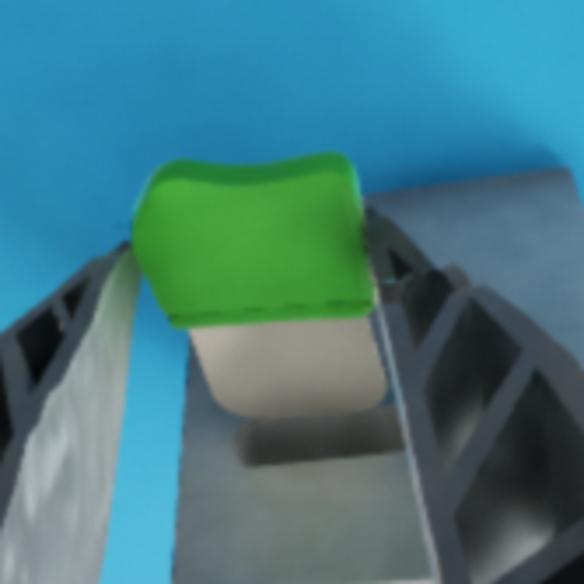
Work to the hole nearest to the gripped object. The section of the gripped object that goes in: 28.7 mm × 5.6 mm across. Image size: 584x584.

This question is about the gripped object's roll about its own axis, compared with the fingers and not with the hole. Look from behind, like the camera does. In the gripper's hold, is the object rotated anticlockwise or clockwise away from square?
It's rotated clockwise by 5.5 degrees.
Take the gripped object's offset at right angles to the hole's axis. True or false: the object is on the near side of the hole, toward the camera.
False
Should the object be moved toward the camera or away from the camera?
toward the camera
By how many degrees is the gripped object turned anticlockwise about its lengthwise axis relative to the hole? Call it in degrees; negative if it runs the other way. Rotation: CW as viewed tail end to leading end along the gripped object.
-4.8
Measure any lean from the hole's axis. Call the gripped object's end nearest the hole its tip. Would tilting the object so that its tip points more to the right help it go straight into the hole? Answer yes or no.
no
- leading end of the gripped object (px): (306, 415)
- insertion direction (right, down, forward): [0.22, 0.78, 0.58]
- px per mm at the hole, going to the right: 7.1
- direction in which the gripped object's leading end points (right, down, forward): [0.24, 0.78, 0.58]
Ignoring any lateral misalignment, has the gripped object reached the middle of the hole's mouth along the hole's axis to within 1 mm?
yes
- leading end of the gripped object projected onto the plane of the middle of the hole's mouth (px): (307, 417)
